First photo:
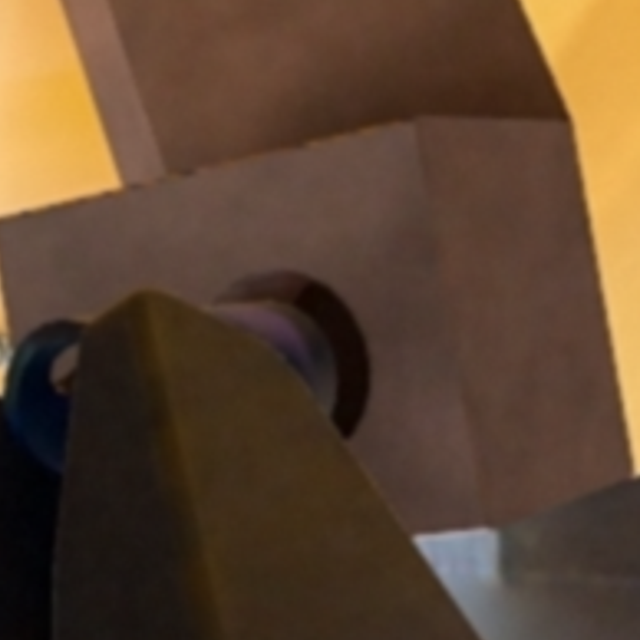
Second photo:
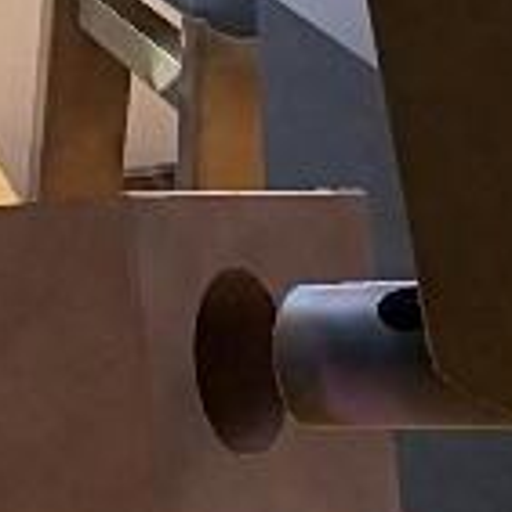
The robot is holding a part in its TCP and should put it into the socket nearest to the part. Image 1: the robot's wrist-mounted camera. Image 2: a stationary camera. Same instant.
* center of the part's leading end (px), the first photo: (276, 377)
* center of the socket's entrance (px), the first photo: (279, 369)
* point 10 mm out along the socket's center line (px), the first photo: (188, 386)
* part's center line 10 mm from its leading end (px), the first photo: (167, 392)
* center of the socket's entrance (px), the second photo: (243, 362)
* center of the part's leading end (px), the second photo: (300, 356)
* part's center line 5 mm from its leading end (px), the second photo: (388, 355)
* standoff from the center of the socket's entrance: 5 mm
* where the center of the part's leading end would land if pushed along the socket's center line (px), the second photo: (221, 359)
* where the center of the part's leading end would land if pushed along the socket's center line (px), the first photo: (318, 369)
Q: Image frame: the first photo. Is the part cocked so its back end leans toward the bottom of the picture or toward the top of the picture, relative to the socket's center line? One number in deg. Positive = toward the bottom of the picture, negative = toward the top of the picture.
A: -1.6
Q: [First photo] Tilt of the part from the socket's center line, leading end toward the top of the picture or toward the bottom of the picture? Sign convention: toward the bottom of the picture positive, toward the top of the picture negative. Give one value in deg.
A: 1.6
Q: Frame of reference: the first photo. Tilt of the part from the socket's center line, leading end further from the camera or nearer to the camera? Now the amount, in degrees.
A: 4.7° nearer
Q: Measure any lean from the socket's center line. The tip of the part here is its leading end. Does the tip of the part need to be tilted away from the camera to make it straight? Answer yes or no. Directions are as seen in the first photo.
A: yes
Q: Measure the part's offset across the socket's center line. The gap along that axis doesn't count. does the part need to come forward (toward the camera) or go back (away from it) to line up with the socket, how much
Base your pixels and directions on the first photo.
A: back, 3 mm
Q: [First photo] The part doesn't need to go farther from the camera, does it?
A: Yes, it does.
